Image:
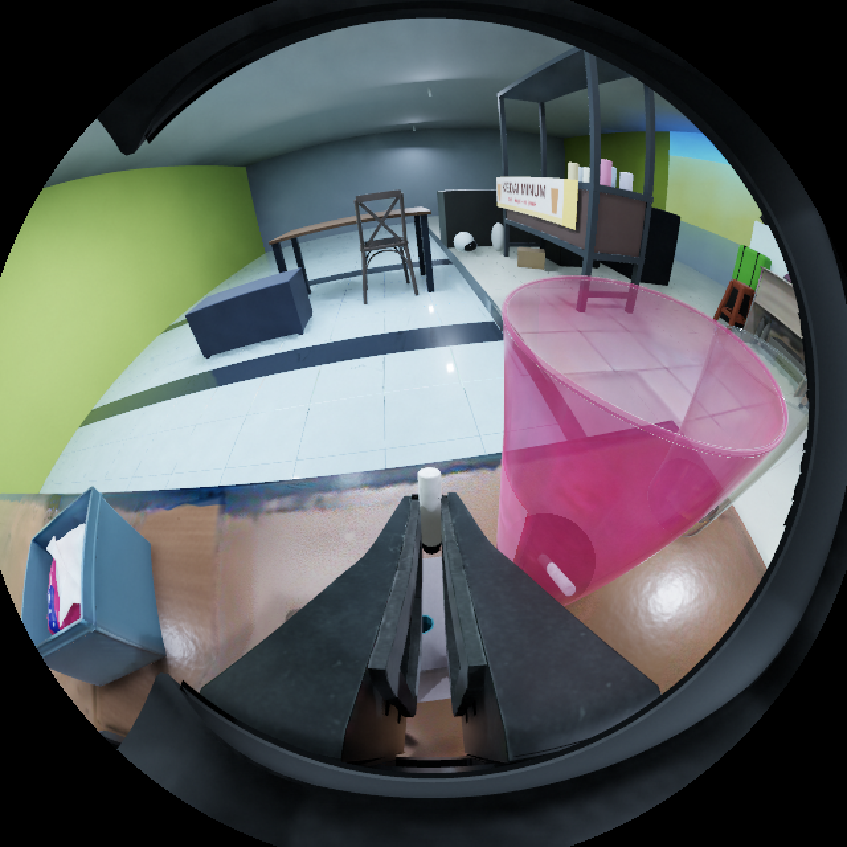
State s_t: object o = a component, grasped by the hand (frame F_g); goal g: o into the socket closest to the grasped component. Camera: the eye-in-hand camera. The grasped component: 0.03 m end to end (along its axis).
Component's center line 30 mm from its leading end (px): (428, 472)
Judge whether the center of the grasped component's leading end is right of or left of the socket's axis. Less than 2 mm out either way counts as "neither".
Right
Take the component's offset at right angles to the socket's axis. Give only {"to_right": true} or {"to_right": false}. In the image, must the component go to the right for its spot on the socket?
{"to_right": false}
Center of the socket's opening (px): (421, 624)
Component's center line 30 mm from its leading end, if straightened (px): (429, 471)
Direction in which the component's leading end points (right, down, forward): [0.04, 0.95, 0.30]
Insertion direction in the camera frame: [0.03, 0.96, 0.28]
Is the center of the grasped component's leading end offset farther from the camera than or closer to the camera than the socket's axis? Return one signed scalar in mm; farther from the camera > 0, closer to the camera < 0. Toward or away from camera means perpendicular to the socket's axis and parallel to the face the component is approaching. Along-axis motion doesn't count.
6.1
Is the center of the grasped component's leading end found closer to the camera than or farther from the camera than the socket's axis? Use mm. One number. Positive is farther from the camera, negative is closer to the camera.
6.1
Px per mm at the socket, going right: 2.7
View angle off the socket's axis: 36 degrees
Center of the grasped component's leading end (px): (431, 552)
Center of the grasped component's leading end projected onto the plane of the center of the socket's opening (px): (433, 611)
